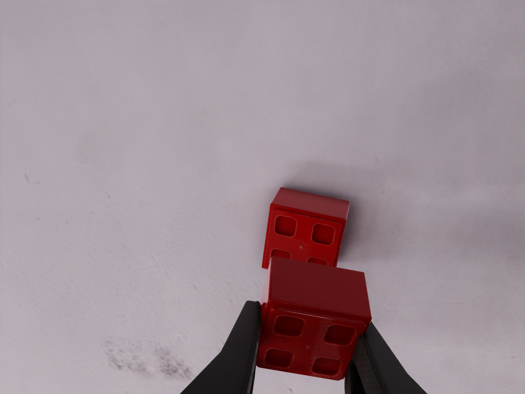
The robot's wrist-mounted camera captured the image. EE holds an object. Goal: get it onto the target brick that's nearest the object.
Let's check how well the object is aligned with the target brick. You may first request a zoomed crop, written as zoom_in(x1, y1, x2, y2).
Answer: zoom_in(220, 150, 430, 360)
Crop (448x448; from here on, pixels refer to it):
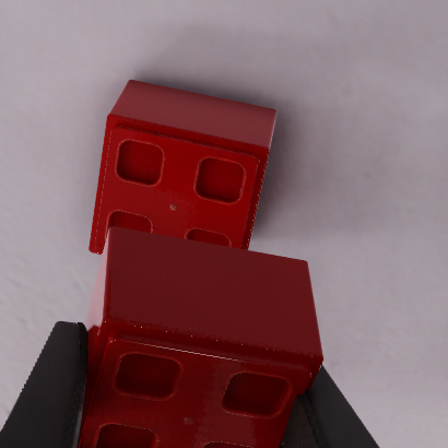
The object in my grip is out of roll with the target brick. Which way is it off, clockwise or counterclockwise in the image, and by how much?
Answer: Clockwise, by 5°.
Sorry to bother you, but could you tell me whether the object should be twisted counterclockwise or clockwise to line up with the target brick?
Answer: Counterclockwise
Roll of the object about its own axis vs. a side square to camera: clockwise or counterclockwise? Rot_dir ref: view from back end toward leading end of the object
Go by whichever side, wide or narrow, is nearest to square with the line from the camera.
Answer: Clockwise
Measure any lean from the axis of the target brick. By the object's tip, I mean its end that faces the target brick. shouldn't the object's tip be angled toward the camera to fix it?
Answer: no
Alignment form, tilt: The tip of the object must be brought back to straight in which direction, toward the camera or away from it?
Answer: The tip must be brought back 10° away from the camera.
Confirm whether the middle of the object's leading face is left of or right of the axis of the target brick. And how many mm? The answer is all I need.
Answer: 7.7 mm right
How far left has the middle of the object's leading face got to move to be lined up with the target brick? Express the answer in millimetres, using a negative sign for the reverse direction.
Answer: 7.7
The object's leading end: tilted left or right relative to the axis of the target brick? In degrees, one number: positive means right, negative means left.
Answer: -12
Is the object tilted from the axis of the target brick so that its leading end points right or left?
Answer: Left
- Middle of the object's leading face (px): [186, 312]
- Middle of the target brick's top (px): [173, 207]
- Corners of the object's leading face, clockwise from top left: [109, 224], [309, 260], [254, 390], [75, 360]
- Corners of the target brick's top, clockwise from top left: [110, 124], [261, 157], [233, 286], [92, 253]
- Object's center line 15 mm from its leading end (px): [187, 387]
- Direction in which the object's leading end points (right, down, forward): [0.06, -0.56, 0.82]
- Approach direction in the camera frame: [0.24, -0.37, 0.90]
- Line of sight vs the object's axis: 46 degrees
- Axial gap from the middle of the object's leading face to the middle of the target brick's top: 32.8 mm
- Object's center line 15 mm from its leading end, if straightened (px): [170, 369]
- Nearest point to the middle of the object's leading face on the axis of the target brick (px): [139, 301]
